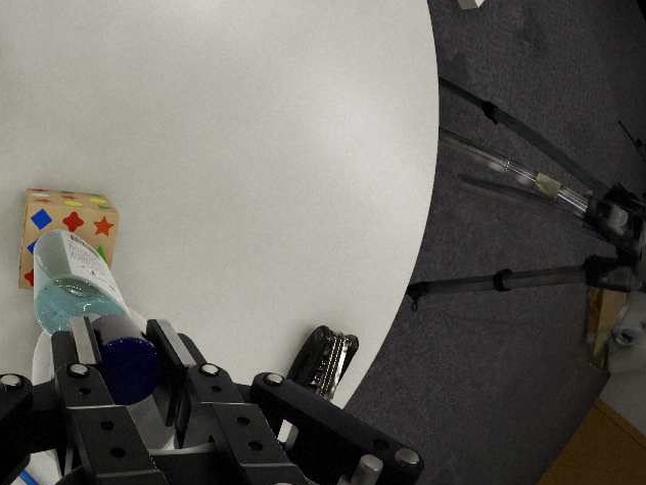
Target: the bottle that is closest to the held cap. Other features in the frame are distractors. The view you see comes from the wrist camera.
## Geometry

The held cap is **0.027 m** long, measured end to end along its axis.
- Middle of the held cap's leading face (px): (112, 344)
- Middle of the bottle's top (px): (88, 329)
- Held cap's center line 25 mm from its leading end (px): (125, 371)
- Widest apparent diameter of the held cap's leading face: 64 px
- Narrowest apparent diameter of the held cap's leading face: 58 px
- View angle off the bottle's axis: 27 deg
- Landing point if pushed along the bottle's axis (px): (104, 322)

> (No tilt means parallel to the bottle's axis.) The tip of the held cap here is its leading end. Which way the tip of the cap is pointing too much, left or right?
It points too much to the left.

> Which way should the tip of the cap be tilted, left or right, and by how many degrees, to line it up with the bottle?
Right, 3 degrees

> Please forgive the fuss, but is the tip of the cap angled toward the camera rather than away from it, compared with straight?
No

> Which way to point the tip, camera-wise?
Toward the camera.

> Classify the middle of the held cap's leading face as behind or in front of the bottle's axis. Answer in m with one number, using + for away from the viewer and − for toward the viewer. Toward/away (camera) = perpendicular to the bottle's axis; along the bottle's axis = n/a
-0.0011

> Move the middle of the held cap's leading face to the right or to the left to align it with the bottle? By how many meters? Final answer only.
Left, 0.0072 m

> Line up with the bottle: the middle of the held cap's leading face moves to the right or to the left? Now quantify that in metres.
Left, 0.0072 m
